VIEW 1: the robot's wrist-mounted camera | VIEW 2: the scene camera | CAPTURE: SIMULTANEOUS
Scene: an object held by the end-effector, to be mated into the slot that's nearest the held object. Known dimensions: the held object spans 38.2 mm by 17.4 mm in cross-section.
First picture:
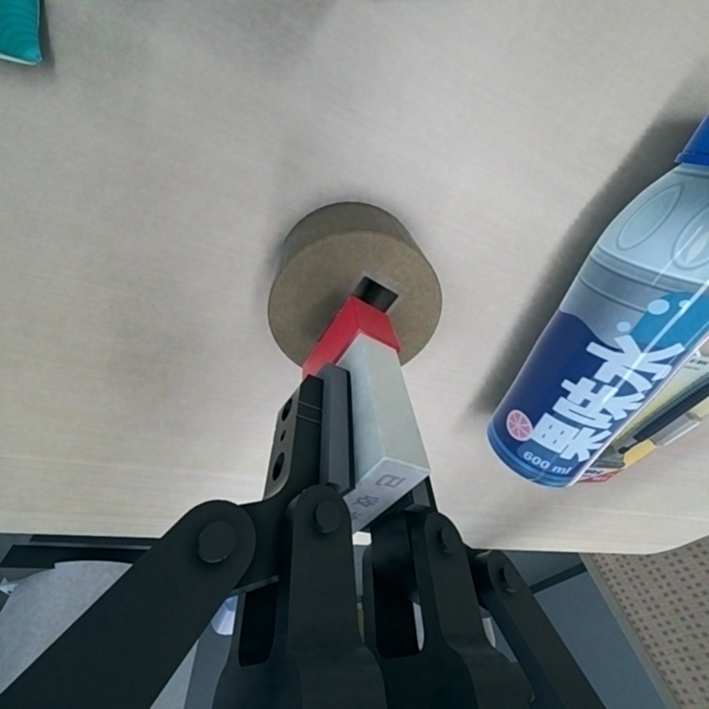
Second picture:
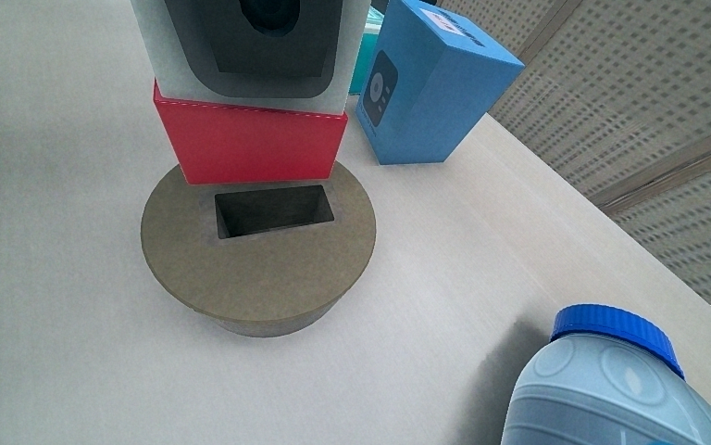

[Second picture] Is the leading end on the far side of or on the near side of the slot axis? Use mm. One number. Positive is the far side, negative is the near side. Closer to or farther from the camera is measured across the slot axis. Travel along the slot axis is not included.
5.9
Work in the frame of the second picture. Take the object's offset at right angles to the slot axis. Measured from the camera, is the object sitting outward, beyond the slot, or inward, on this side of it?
Outward
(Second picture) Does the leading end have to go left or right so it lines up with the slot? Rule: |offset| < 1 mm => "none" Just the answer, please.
right
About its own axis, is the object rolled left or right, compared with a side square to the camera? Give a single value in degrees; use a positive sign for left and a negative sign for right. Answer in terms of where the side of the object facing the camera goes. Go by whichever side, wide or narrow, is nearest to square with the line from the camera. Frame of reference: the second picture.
-8
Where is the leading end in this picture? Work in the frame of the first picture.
x=343, y=342
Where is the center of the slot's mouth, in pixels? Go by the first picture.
x=356, y=319
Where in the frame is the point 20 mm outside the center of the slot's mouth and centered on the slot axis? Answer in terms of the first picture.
x=361, y=348
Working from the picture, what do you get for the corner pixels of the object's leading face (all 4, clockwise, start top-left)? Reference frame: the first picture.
x=350, y=294, x=389, y=315, x=337, y=381, x=301, y=367
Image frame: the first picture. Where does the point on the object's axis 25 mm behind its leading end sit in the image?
x=349, y=385
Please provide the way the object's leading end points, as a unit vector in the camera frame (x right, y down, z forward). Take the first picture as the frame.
[-0.11, -0.61, 0.79]
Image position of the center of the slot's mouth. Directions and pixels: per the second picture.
x=278, y=208
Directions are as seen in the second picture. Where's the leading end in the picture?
x=263, y=160
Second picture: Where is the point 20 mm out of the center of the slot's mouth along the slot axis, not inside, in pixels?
x=278, y=168
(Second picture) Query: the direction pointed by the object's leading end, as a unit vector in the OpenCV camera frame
[-0.32, 0.53, 0.78]
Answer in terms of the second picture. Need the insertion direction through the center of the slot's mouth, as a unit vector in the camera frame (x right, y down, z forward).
[-0.29, 0.52, 0.80]
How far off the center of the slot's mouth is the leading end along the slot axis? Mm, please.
17.1 mm
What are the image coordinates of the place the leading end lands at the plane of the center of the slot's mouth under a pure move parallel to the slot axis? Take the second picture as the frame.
x=266, y=195
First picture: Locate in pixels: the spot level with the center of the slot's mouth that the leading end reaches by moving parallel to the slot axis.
x=340, y=319
